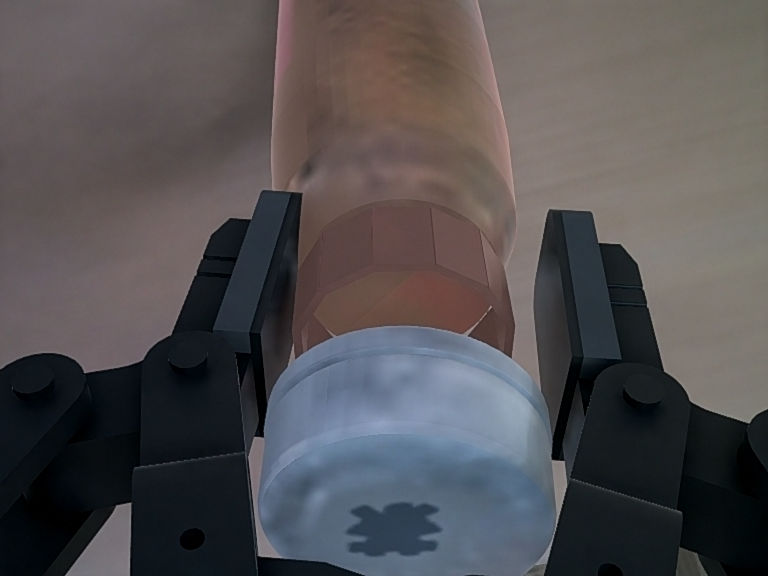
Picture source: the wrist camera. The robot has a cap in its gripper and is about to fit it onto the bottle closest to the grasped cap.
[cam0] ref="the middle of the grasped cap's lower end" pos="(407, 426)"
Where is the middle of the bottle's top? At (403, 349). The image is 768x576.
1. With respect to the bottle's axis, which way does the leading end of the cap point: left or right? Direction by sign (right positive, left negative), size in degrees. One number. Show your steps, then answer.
Leading end at (407, 426)
10 mm back along its center line: (404, 483)
If it were straight, that would be at (409, 483)
The difference has a component of 4.4 px left
At about 7.32 px/mm, that's 4.4 / 7.32 = 0.6 mm
Its back end leans asin(0.6 / 10) = 3° that way, so its leading end points right
Answer: 3
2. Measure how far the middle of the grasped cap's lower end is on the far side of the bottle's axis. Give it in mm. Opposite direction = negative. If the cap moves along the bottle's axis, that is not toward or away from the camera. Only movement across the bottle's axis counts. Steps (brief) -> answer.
Leading end at (407, 426), bottle at (403, 349)
Gap along the axis ≈ 13.7 mm
Pushed straight on, it lands at (405, 359)
Its miss has a component of 10.3 px away from the camera
Scale that way ≈ 4.54 px/mm
Offset = 10.3 / 4.54 = 2.3 mm
Answer: 2.3
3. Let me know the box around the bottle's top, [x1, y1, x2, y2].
[291, 263, 515, 422]
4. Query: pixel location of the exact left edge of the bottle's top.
(291, 352)
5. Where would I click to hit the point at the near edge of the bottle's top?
(401, 261)
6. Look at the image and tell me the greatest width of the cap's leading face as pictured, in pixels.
282
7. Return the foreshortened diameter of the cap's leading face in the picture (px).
184
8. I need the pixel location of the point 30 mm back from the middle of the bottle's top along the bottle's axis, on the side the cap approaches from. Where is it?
(408, 512)
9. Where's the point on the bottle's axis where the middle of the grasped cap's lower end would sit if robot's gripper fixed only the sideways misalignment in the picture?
(405, 416)
